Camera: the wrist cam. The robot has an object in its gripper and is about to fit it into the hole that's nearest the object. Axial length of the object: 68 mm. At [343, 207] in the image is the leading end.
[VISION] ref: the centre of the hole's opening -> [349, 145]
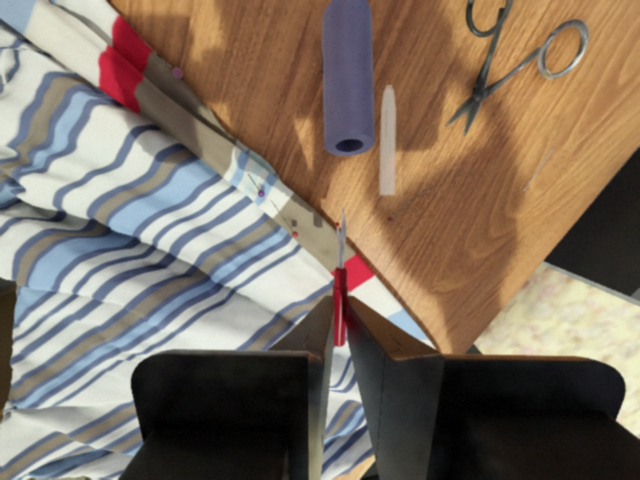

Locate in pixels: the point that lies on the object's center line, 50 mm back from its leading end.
[339, 311]
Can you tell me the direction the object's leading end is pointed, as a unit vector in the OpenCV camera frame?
[0.01, -0.97, -0.23]
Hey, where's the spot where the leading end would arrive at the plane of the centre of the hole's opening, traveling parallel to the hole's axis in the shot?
[341, 148]
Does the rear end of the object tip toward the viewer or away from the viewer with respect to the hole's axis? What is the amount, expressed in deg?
Away, 14°
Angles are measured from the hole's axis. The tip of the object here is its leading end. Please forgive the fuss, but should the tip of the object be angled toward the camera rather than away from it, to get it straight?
No
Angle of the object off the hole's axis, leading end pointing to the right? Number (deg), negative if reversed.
+3
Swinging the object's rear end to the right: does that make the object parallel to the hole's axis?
Yes
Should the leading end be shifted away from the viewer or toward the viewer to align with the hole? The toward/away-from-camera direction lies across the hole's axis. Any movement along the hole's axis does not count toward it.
Toward
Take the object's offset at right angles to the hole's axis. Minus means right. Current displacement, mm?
3.1 mm
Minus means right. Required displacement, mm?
-3.1 mm
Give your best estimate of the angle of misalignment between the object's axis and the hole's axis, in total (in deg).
15°
